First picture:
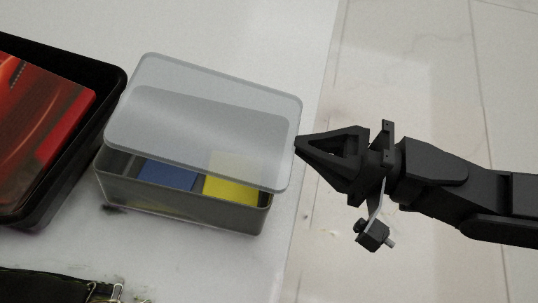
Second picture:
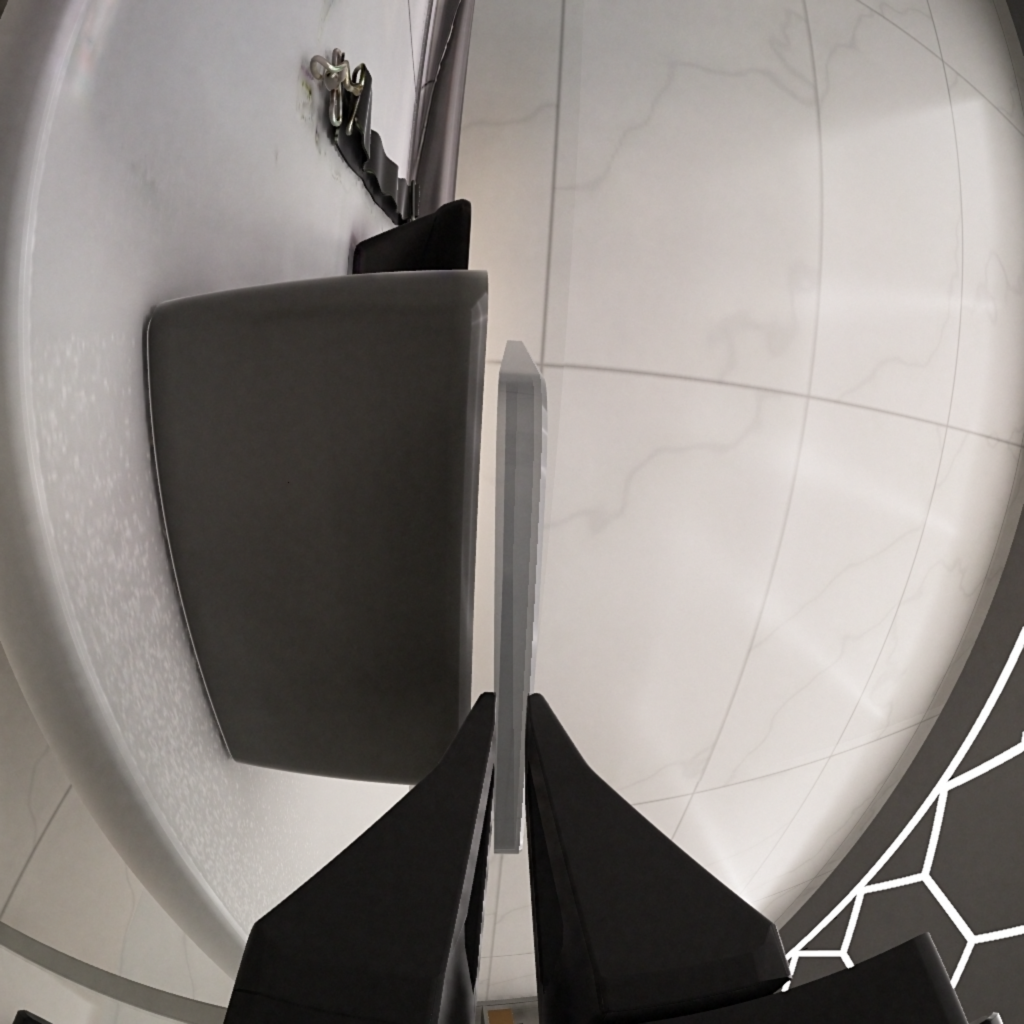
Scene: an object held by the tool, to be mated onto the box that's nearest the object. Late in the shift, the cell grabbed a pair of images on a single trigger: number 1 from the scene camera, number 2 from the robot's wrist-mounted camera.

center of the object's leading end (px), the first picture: (211, 120)
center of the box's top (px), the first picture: (197, 141)
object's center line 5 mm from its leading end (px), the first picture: (211, 118)
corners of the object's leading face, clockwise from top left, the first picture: (145, 53), (302, 101), (285, 197), (99, 144)
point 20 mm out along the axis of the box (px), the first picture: (197, 130)
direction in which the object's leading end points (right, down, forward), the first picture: [-0.24, 0.55, 0.80]
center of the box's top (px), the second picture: (457, 476)
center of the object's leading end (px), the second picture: (501, 533)
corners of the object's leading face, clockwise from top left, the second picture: (507, 339), (502, 571), (493, 869), (496, 380)
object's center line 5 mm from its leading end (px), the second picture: (514, 533)
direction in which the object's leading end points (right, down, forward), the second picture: [-1.00, -0.02, -0.01]
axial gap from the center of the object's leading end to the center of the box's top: 17.5 mm
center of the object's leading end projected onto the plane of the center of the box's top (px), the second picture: (457, 533)
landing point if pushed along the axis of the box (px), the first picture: (210, 130)

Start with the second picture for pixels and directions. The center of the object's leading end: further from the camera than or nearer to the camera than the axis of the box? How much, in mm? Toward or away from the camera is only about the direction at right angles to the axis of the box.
nearer, 2.7 mm

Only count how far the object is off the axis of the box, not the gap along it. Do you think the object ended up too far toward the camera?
Yes

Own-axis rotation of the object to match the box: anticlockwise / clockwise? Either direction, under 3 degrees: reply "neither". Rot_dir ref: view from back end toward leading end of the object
neither

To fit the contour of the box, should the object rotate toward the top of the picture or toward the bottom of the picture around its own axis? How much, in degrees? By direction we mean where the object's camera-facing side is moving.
up, 1.4 degrees

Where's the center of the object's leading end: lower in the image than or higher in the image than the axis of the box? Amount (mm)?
lower, 22.4 mm

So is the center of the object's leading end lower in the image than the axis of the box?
yes

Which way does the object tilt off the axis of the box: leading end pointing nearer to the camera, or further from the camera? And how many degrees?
further, 8.0 degrees

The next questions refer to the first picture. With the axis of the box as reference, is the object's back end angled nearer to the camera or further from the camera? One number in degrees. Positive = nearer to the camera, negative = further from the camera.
4.3

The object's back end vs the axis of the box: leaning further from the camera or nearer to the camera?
nearer
